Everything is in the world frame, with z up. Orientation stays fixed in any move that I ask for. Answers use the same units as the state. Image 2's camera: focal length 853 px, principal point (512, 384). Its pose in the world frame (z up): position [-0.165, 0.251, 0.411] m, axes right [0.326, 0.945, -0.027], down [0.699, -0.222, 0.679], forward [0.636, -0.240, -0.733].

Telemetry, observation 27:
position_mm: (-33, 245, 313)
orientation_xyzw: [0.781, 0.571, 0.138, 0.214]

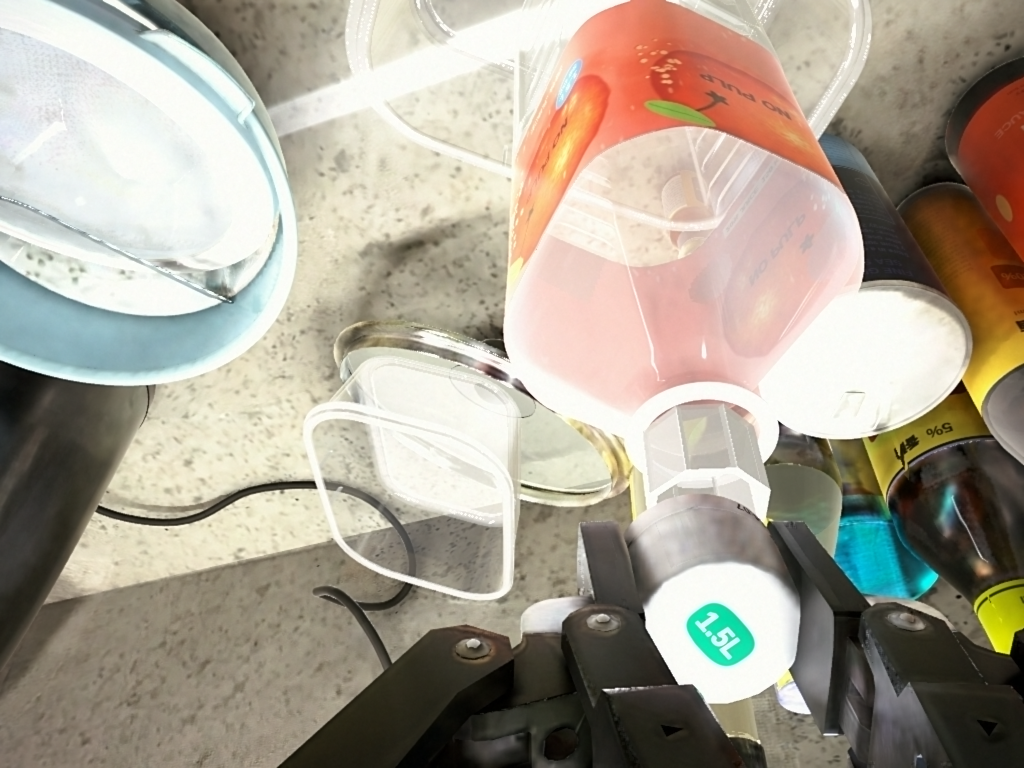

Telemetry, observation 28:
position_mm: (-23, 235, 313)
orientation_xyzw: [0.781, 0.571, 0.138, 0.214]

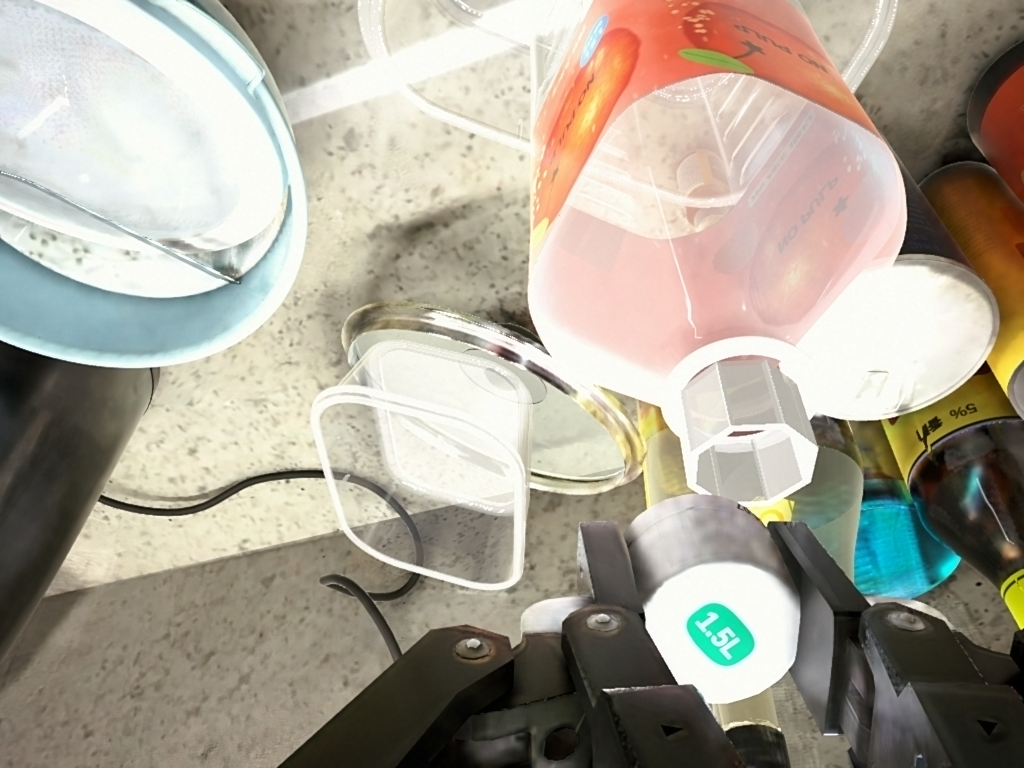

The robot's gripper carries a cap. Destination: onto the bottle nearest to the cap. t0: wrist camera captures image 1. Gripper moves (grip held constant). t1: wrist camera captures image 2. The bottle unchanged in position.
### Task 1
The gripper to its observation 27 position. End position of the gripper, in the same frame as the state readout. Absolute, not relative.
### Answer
(-33, 245, 313)
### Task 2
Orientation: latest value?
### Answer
[0.781, 0.571, 0.138, 0.214]
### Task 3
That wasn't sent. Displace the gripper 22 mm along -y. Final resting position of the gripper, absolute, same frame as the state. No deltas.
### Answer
(-23, 213, 313)
